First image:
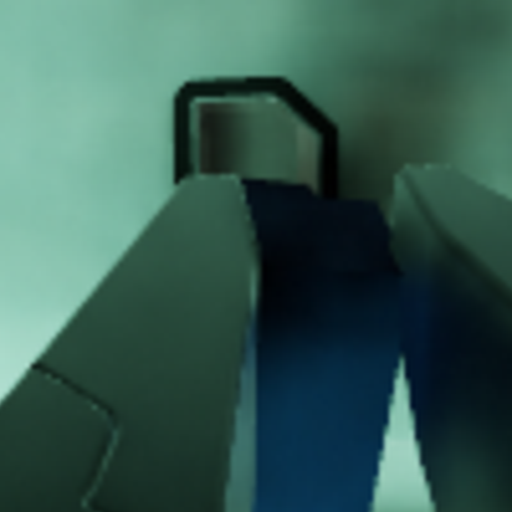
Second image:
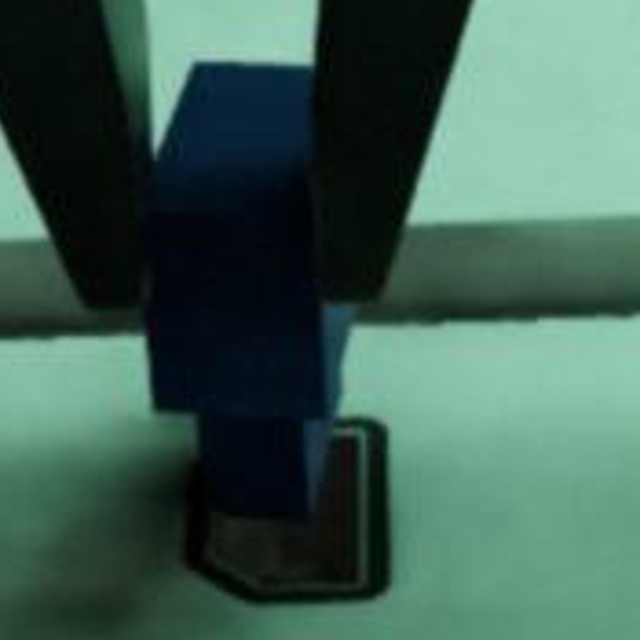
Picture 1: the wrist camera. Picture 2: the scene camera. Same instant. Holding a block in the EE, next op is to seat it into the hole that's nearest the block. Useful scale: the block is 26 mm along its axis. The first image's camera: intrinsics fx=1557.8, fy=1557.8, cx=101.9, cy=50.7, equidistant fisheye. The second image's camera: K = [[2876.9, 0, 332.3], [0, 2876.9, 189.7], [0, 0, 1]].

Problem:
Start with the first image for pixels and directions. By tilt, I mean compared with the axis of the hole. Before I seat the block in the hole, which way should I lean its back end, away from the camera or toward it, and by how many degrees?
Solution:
Away from the camera, by 2 degrees.
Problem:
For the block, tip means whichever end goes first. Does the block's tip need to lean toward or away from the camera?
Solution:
It needs to lean toward the camera.
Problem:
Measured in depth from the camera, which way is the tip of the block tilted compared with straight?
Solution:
Away from the camera
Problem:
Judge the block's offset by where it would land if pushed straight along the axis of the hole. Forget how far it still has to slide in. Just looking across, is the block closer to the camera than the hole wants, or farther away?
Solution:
farther away
